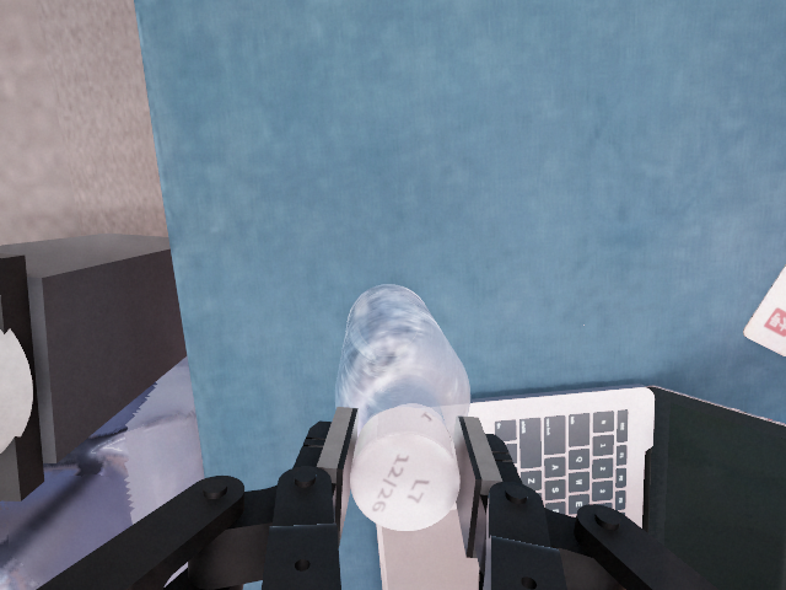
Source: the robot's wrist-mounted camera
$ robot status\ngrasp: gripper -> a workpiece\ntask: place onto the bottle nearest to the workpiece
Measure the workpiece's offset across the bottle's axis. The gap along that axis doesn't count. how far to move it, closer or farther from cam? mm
farther, 1.2 mm

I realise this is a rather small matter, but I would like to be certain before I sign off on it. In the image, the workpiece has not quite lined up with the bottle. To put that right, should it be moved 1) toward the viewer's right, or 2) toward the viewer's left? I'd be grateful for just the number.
1

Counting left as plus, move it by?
-2.8 mm

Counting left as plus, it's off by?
2.8 mm

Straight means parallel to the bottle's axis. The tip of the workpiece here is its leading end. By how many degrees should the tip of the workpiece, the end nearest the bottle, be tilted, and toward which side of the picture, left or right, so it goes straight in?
4° to the left
